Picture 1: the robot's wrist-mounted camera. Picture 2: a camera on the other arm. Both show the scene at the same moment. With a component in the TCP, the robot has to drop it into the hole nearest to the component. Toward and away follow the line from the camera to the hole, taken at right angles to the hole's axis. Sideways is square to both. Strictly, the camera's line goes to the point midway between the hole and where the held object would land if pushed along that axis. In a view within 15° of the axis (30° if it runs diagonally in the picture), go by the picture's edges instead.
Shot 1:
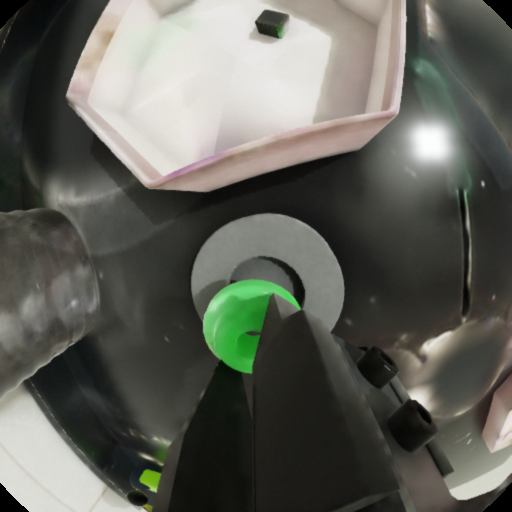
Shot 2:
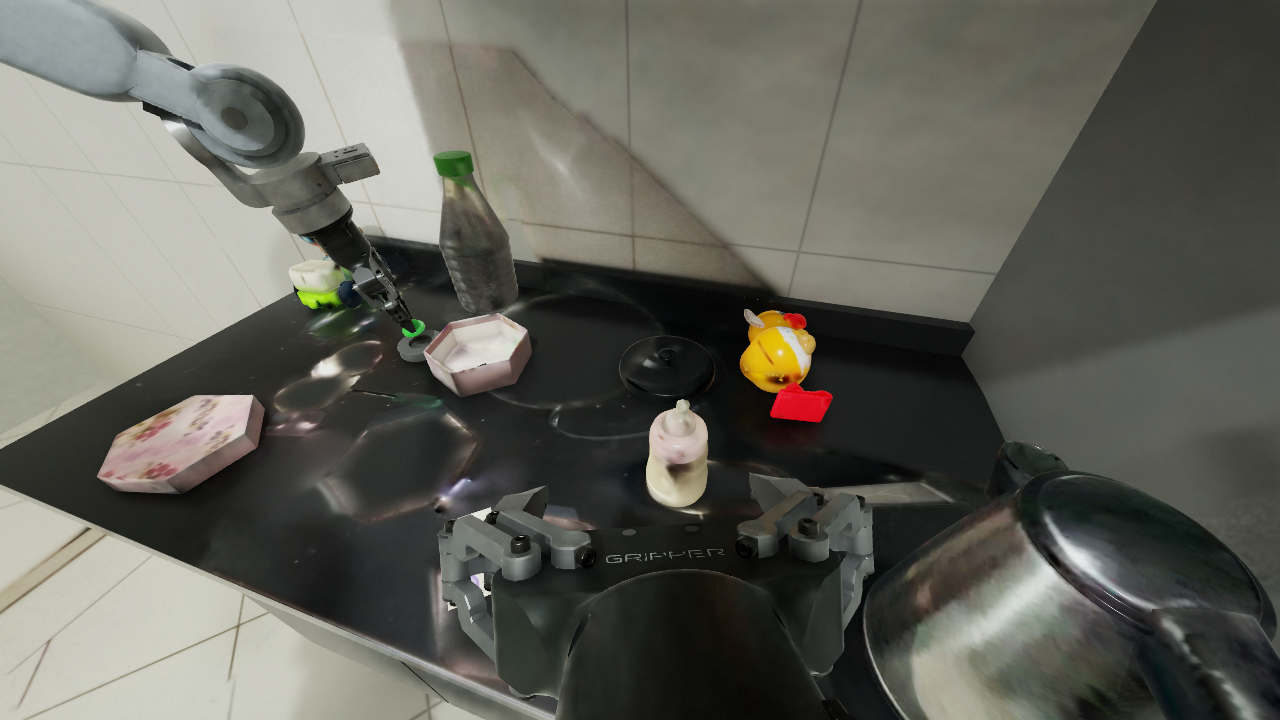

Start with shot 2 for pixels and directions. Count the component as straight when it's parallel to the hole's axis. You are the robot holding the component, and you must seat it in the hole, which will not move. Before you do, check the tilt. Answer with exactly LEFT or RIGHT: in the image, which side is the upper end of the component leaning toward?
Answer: LEFT
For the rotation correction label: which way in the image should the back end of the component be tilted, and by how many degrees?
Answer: Right, 9°
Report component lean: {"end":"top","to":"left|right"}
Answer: {"end":"top","to":"left"}
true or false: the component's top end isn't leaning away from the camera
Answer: true
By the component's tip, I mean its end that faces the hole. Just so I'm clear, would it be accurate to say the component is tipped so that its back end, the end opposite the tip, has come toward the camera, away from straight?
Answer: Yes
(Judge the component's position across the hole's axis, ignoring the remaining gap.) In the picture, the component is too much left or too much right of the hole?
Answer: Too much left
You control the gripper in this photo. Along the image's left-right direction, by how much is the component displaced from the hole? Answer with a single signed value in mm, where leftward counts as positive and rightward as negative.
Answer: +0.7 mm
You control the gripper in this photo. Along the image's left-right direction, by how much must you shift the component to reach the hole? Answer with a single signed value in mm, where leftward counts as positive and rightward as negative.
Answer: -0.7 mm
